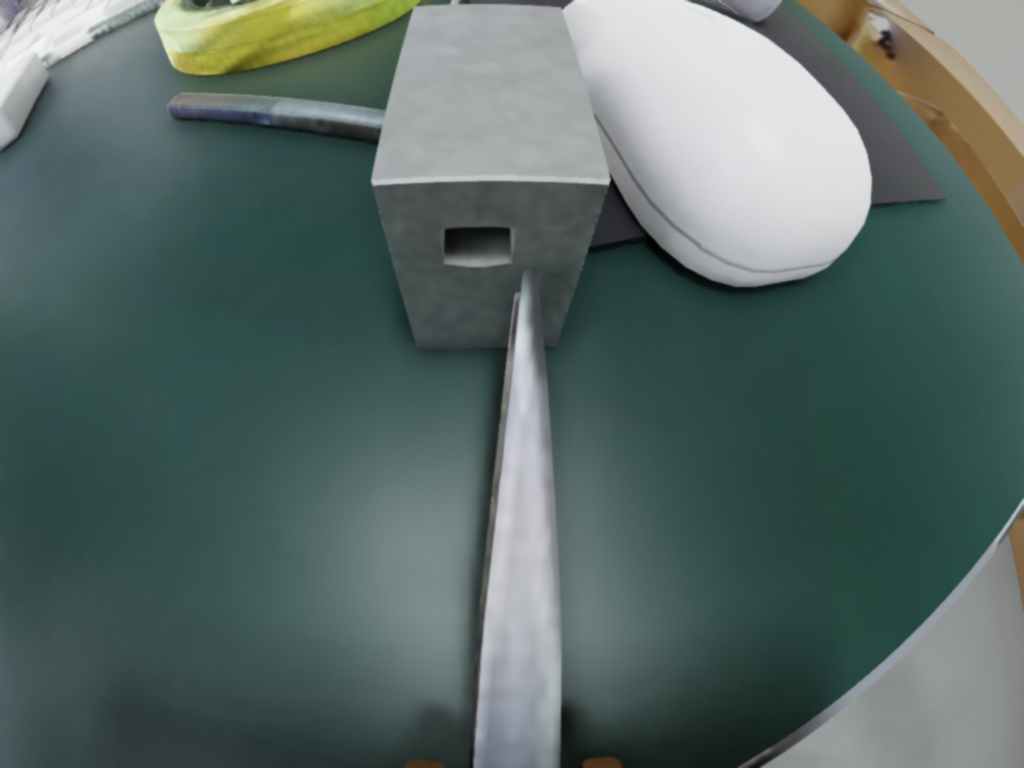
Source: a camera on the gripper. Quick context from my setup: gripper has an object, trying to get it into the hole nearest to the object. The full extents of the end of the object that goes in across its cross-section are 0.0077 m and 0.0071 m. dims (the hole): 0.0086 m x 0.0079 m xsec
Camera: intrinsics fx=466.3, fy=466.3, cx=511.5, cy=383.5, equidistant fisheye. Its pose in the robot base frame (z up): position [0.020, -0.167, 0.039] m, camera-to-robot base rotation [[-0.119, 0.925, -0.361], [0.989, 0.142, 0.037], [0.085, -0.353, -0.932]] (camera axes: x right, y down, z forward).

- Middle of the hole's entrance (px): [477, 248]
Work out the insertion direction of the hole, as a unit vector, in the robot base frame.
[-0.99, -0.16, 0.00]
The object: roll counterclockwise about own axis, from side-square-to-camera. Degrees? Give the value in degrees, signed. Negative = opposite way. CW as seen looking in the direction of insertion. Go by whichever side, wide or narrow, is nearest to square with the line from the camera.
-11
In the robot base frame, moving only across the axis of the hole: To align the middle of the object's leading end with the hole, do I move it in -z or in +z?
+z
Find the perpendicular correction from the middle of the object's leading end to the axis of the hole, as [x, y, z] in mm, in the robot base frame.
[1.0, -6.0, 4.2]
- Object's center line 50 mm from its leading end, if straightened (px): [549, 713]
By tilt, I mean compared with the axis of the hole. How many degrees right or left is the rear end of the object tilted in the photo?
4° left.
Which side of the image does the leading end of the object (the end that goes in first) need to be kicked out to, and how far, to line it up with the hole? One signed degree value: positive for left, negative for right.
4°
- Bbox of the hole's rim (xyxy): [439, 227, 515, 267]
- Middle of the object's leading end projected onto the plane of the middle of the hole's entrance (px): [524, 268]
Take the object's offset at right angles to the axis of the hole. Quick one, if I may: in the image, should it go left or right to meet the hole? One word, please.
left
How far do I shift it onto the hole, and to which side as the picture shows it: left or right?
5.6 mm to the left
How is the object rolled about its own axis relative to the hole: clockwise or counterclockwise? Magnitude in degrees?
Clockwise, 6°
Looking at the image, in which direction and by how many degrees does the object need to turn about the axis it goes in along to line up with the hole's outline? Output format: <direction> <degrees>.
counterclockwise 6
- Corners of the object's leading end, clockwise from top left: [523, 269], [538, 271], [526, 296], [513, 295]
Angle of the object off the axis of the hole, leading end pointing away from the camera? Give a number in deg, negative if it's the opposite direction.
-4
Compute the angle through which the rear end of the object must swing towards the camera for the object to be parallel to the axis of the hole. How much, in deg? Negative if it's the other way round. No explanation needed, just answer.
4
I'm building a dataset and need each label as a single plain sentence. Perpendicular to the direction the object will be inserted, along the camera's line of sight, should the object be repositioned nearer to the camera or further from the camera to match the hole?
It should be repositioned nearer to the camera.
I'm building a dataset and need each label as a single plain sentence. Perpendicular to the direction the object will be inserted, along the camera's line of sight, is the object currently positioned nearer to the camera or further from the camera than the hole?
It is positioned further from the camera.
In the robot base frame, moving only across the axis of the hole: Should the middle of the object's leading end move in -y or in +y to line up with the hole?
-y
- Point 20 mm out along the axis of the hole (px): [480, 409]
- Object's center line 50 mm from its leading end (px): [515, 702]
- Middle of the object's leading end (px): [525, 283]
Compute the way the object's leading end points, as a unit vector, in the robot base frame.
[-0.99, -0.10, 0.08]
